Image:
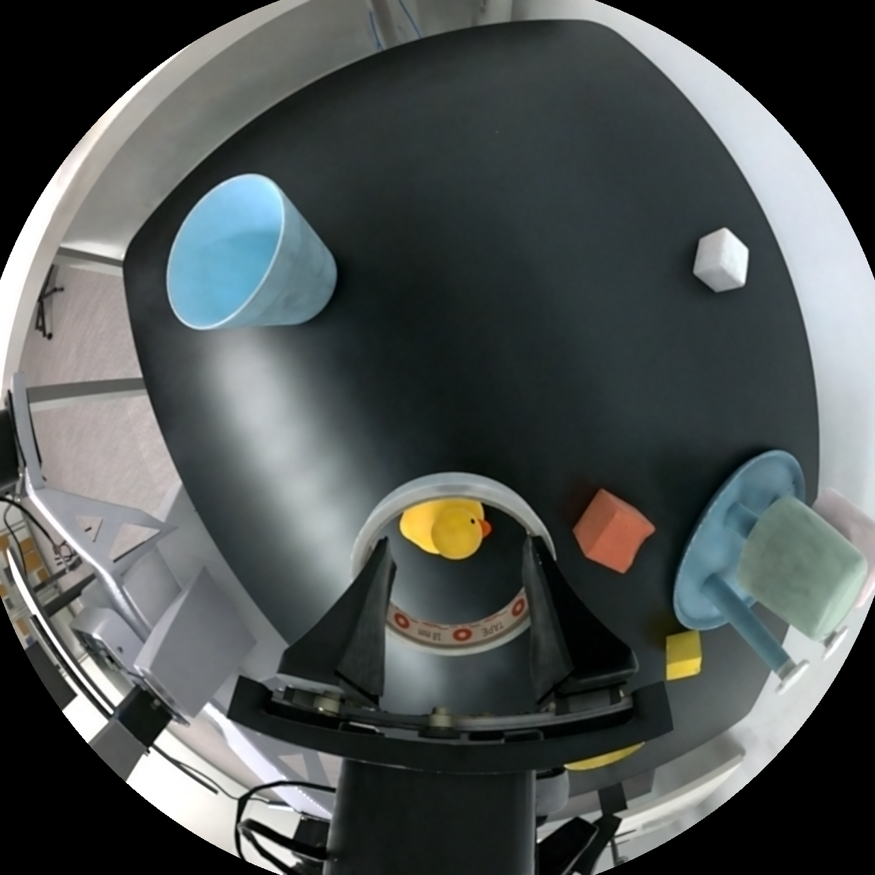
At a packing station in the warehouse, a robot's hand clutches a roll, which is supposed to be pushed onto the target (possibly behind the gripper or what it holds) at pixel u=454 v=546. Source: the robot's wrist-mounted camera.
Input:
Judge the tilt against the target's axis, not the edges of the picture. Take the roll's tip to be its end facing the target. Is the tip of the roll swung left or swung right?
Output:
It's swung left.
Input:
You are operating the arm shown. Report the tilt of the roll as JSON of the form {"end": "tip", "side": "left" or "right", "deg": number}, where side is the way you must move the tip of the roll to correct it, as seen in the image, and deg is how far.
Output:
{"end": "tip", "side": "right", "deg": 4.2}
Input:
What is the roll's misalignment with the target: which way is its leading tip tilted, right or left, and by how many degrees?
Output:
Left, 4.2 degrees
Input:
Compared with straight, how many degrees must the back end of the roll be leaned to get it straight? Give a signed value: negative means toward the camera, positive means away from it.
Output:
+5.2°
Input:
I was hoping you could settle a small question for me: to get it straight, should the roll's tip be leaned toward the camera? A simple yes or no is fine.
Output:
Yes
